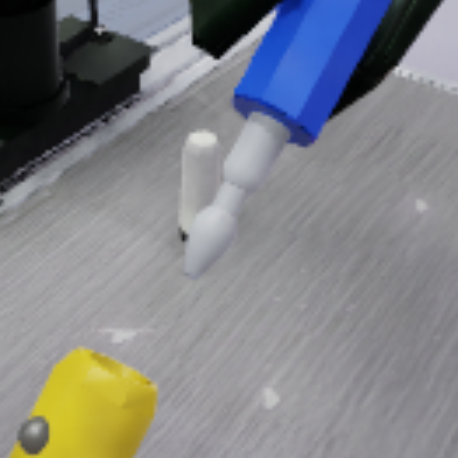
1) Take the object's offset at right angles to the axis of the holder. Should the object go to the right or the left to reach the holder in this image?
The left
